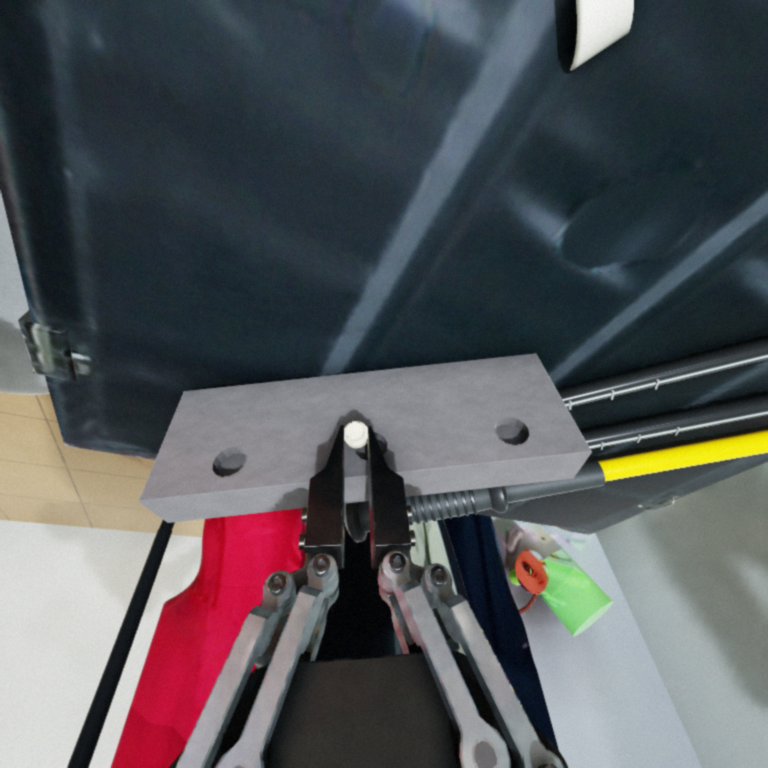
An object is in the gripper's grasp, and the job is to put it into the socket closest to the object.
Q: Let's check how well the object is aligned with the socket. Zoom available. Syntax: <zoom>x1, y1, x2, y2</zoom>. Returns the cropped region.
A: <zoom>310, 370, 410, 470</zoom>
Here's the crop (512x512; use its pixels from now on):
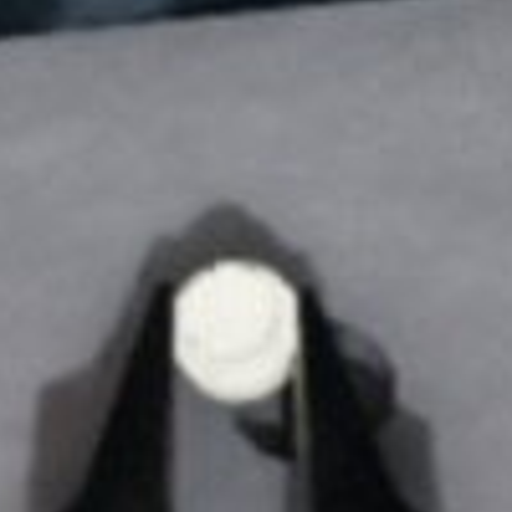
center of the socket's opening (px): [311, 389]
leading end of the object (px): [241, 340]
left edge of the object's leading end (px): [177, 354]
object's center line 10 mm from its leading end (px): [228, 310]
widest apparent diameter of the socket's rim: 171 px
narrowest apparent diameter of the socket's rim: 143 px
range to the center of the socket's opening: 16.8 cm
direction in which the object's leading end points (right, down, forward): [0.04, 0.40, 0.92]
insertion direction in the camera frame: [0.07, 0.67, 0.74]
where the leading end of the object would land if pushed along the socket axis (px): [246, 365]
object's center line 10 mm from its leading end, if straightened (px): [226, 277]

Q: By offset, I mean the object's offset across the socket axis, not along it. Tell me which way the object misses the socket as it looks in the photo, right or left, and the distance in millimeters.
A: Left, 5.5 millimeters

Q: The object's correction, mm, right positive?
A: 5.5 mm

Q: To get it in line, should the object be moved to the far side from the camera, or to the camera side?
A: To the camera side, 4.1 mm.

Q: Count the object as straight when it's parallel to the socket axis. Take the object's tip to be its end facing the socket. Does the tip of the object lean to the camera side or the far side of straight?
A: It leans to the far side, by 19°.

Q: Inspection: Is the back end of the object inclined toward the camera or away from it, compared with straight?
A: The back end is inclined 19° toward the camera.
